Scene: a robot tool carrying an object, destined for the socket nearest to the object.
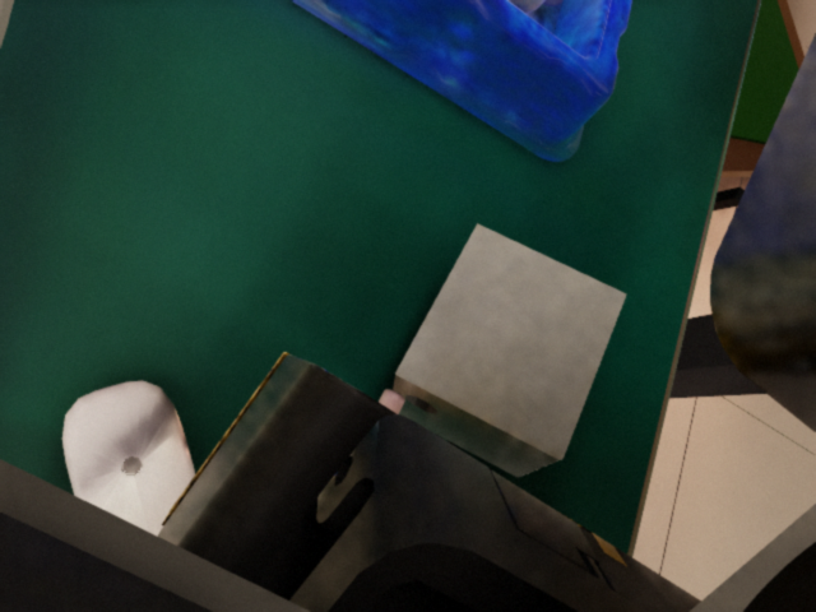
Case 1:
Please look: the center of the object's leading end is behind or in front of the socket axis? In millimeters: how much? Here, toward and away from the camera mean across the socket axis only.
in front, 3.4 mm

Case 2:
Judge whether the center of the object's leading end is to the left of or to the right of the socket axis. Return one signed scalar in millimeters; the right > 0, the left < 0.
-6.3

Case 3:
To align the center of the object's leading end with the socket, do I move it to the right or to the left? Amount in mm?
right, 6.3 mm
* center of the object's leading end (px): (395, 394)
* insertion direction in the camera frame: [0.46, -0.81, 0.38]
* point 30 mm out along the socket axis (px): (357, 528)
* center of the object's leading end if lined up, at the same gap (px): (418, 410)
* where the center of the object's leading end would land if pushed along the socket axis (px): (398, 388)
